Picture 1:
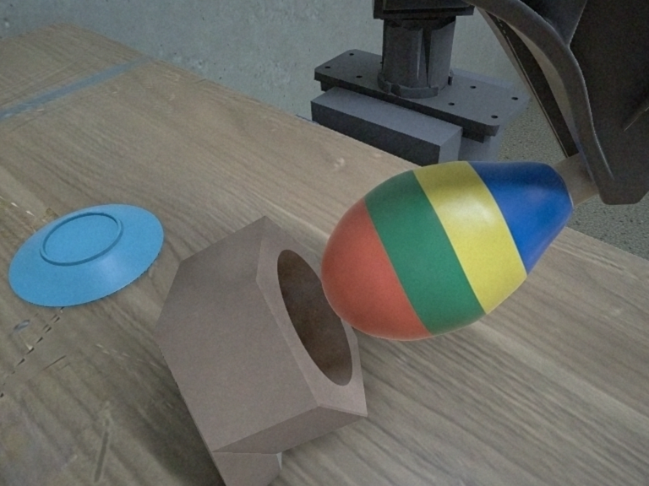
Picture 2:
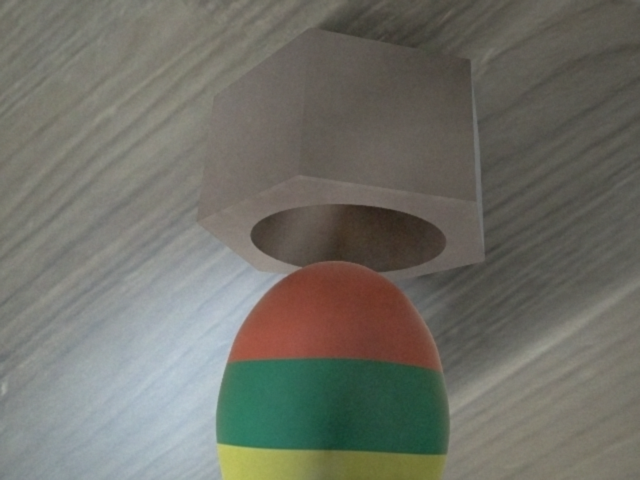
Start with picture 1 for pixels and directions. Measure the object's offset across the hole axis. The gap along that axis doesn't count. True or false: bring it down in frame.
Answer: True

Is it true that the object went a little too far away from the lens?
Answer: No
